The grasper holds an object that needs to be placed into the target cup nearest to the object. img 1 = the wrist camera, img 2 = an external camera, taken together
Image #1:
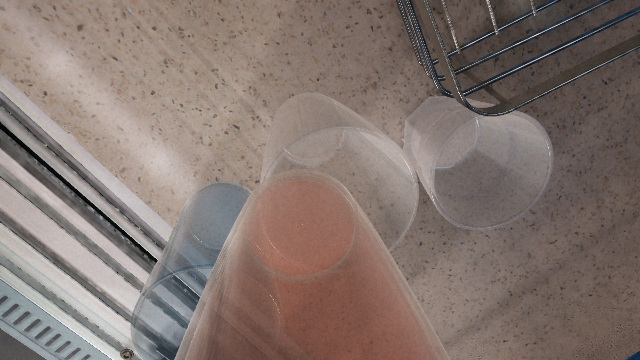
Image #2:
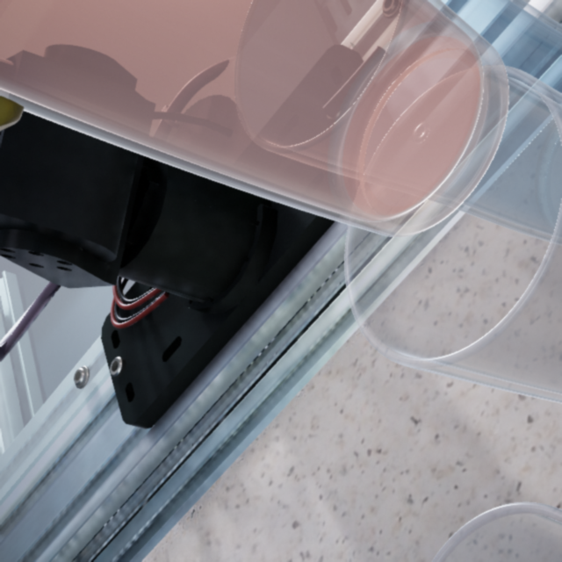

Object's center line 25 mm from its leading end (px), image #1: (302, 248)
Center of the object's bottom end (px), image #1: (300, 222)
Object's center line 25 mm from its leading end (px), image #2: (362, 99)

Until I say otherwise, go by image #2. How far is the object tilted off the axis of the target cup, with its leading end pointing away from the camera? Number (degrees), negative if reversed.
-1.5
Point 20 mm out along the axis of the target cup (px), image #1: (348, 223)
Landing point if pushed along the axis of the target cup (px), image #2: (442, 142)
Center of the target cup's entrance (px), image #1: (340, 204)
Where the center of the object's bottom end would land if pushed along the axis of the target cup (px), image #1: (299, 218)
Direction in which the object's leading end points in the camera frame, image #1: [-0.07, -0.38, 0.92]

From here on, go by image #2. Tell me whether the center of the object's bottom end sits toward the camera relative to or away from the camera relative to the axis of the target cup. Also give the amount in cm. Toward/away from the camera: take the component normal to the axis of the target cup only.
Away, 1.45 cm

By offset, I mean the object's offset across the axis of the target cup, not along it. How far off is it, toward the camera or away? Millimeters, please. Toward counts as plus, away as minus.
-14.5 mm

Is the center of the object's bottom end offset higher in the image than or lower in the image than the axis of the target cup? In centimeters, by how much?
Higher, 1.66 cm

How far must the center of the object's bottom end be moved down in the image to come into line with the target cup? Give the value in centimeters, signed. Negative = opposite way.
1.66
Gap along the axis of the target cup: 0.46 cm

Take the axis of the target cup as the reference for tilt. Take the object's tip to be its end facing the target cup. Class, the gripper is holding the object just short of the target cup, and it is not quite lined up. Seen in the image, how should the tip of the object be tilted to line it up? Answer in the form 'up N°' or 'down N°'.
up 3.8°

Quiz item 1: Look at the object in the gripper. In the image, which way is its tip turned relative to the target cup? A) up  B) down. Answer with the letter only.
B
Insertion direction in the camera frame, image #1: [-0.14, -0.38, 0.92]
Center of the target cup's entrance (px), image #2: (448, 213)
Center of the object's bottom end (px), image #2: (429, 136)
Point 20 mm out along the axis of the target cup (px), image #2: (393, 190)
